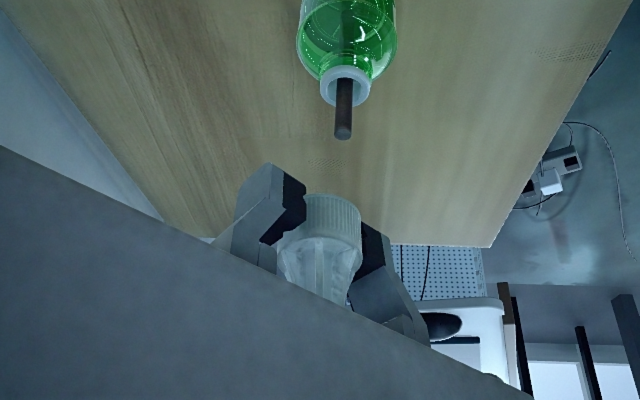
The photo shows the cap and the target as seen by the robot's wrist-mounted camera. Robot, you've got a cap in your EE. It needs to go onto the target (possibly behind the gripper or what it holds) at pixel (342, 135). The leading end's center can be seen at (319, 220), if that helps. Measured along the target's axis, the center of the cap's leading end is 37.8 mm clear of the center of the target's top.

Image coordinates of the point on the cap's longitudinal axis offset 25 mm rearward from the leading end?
(319, 282)
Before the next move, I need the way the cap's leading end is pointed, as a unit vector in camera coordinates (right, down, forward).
[-0.01, -0.74, 0.67]
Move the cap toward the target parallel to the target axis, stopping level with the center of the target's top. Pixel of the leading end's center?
(324, 135)
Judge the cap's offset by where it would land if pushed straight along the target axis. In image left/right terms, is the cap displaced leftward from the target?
Yes
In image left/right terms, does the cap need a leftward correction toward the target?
No
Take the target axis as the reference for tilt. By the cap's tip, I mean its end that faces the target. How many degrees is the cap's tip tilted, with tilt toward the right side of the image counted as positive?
-4°
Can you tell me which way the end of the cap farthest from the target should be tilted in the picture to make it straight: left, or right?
Left
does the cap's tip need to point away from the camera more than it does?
no
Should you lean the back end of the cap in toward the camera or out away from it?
away
